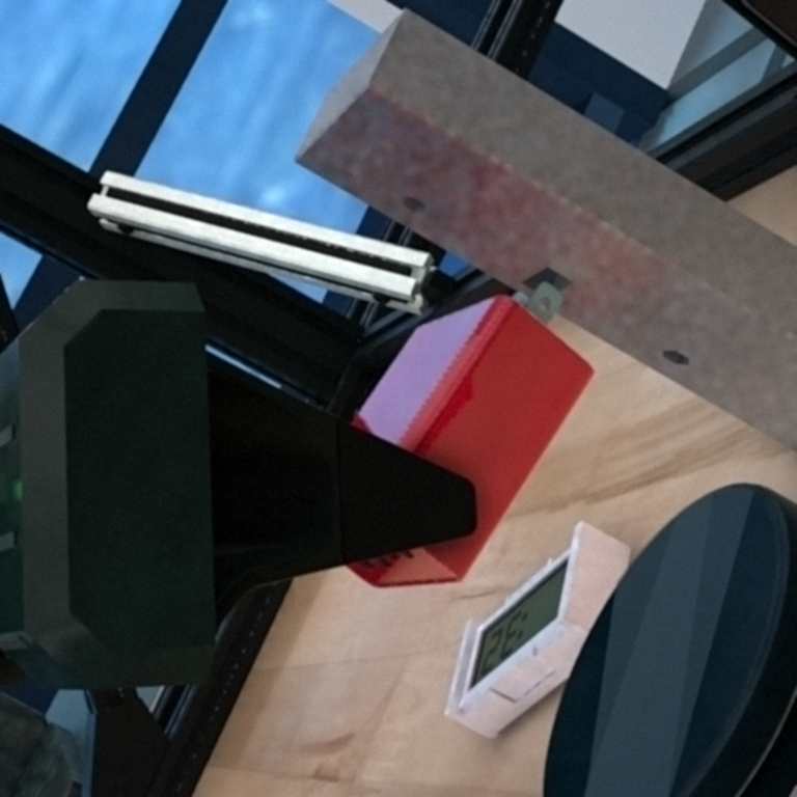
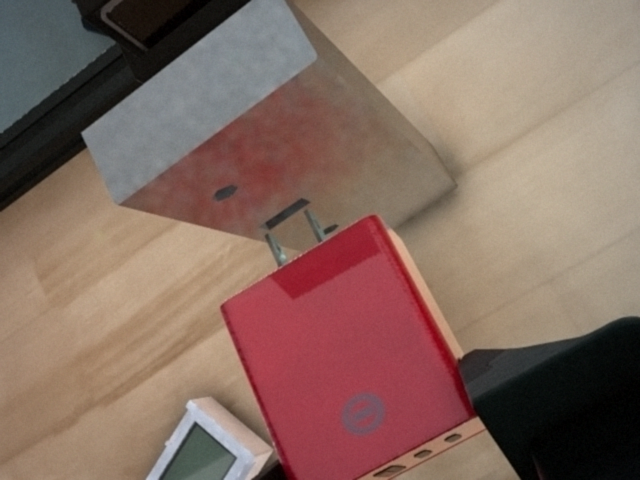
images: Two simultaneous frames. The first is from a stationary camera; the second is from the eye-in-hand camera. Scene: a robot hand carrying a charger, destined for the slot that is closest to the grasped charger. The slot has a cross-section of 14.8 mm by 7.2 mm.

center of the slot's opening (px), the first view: (547, 282)
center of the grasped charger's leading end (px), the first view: (540, 293)
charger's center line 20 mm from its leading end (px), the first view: (493, 363)
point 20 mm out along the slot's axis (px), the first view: (513, 359)
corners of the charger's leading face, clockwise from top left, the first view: (515, 290), (544, 279), (565, 297), (536, 308)
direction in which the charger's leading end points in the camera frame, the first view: [0.53, -0.78, 0.34]
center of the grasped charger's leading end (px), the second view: (289, 224)
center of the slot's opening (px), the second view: (285, 214)
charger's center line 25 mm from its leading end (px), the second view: (325, 301)
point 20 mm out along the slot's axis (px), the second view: (318, 276)
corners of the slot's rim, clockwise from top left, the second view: (258, 227), (301, 197), (311, 201), (269, 230)
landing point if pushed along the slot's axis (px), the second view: (284, 214)
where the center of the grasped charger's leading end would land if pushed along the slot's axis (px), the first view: (545, 281)
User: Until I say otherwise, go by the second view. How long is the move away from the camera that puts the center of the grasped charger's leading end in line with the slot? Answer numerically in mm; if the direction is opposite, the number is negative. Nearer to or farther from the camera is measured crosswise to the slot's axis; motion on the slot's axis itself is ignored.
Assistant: 0
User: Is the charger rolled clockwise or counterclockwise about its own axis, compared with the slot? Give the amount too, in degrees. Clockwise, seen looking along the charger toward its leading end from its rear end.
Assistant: clockwise, 4°
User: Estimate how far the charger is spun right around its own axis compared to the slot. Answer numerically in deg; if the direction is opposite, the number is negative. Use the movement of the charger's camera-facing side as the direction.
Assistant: 4
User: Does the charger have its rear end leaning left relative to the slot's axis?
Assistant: yes
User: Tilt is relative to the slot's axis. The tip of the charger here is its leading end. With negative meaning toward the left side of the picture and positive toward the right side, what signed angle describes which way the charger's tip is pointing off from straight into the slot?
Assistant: +3°
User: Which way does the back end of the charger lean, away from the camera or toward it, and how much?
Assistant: Toward the camera, 9 degrees.
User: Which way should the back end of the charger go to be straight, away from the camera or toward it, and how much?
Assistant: Away from the camera, 9 degrees.
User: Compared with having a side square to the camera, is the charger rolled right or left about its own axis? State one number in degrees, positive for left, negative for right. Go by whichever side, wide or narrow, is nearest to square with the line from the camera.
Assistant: 14
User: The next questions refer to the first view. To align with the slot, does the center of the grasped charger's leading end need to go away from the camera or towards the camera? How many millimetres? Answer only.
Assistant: 0 mm
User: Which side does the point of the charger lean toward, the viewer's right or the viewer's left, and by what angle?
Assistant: The viewer's right, 9°
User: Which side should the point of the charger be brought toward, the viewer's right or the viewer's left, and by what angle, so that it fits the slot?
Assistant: The viewer's left, 9°
